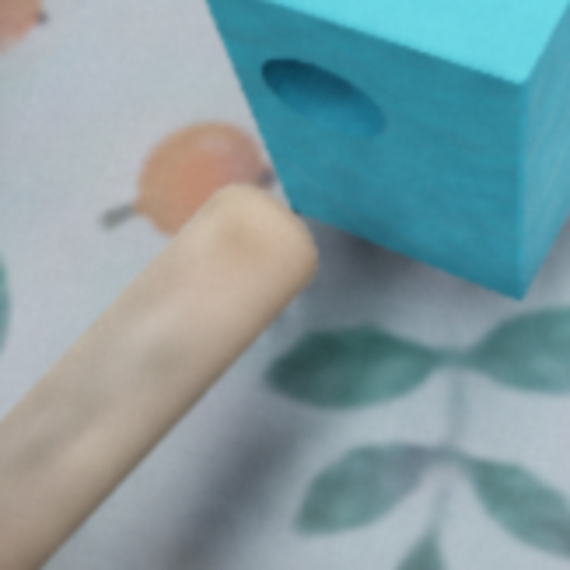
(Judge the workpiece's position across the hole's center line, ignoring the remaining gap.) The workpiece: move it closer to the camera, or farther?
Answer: Farther

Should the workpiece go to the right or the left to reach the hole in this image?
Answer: The left

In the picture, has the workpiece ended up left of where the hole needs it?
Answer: No

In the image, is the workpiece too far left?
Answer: No

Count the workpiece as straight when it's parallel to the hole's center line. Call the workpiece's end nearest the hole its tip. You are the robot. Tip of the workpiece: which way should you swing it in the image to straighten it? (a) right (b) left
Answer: b

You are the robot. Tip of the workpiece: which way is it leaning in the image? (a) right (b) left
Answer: a
